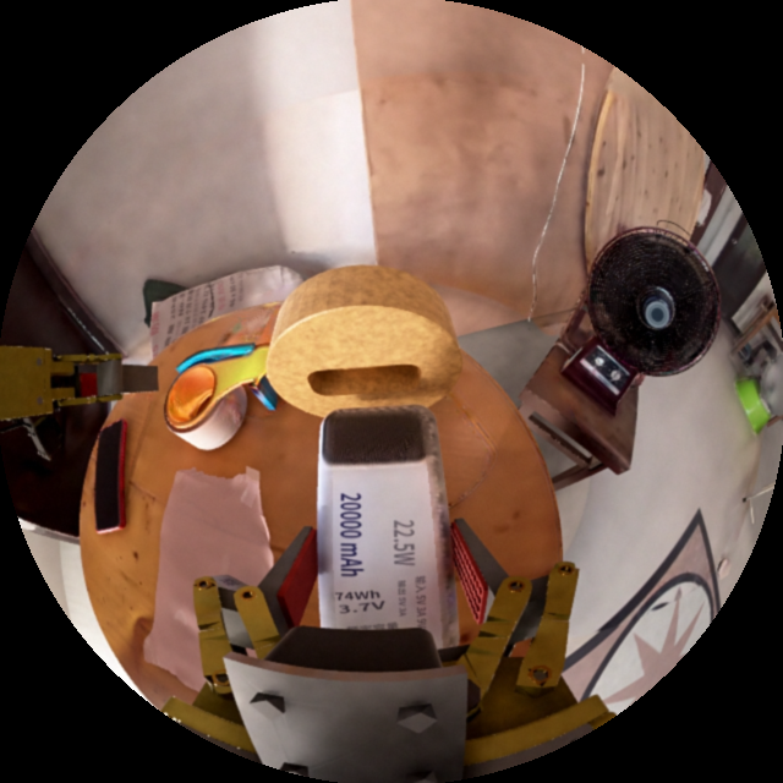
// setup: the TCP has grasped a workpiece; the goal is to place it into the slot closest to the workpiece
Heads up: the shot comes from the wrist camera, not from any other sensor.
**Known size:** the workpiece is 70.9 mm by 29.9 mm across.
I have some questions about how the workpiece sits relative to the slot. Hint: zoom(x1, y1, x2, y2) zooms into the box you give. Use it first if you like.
zoom(170, 220, 610, 660)
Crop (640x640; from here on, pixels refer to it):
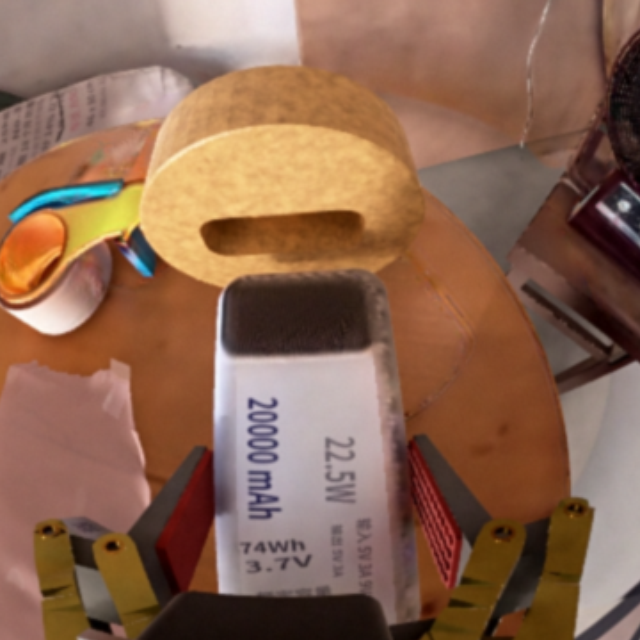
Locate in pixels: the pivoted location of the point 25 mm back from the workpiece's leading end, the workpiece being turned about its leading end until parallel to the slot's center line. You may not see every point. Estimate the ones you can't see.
(305, 334)
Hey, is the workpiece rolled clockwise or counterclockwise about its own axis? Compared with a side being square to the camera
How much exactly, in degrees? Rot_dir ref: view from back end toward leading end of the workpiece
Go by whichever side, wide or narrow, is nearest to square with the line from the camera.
2° counterclockwise
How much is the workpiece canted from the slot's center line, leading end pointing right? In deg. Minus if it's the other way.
1
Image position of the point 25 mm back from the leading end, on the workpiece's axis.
(304, 334)
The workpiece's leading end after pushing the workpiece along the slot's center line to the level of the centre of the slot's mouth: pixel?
(300, 246)
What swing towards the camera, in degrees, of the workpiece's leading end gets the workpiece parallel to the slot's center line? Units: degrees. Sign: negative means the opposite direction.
1
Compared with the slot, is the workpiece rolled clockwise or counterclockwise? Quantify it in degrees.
0°
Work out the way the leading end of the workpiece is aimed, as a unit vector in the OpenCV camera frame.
[-0.06, -0.85, 0.52]
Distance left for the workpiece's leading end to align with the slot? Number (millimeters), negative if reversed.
8
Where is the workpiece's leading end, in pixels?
(302, 280)
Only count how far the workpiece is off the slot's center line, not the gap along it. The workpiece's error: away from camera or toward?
Away from the camera.
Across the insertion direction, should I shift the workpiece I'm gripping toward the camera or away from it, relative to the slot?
I should shift it toward the camera.
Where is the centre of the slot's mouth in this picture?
(282, 234)
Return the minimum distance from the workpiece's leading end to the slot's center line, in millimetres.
13
